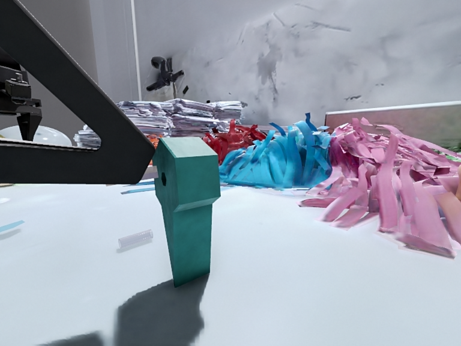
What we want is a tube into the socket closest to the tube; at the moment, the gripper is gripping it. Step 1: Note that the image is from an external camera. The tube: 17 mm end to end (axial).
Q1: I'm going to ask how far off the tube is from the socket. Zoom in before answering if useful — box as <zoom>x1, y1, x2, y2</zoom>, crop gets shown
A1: <zoom>110, 130, 210, 230</zoom>
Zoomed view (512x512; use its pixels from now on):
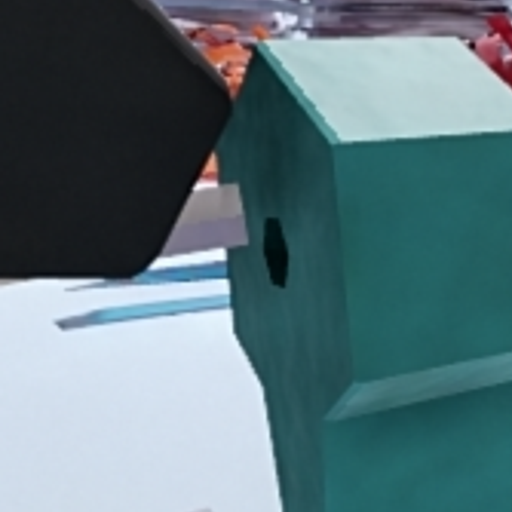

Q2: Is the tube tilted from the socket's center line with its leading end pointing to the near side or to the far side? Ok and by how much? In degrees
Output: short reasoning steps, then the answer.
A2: If it were straight, the tube would be seen about 74° from end-on
It's seen about 88° from end-on
Its tail end leans 88 - 74 = 14° to the far side, so its leading end points to the near side
Final answer: Near side, 14°

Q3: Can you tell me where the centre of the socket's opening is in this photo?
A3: [275, 252]

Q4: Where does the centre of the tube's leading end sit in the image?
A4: [242, 213]

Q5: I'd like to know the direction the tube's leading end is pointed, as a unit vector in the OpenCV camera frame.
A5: [0.92, -0.17, 0.36]

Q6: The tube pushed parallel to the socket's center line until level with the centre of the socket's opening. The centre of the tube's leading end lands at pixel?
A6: [274, 209]

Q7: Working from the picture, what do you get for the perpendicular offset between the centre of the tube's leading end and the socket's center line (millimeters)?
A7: 3.3 mm

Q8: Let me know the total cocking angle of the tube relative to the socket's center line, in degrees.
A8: 15°
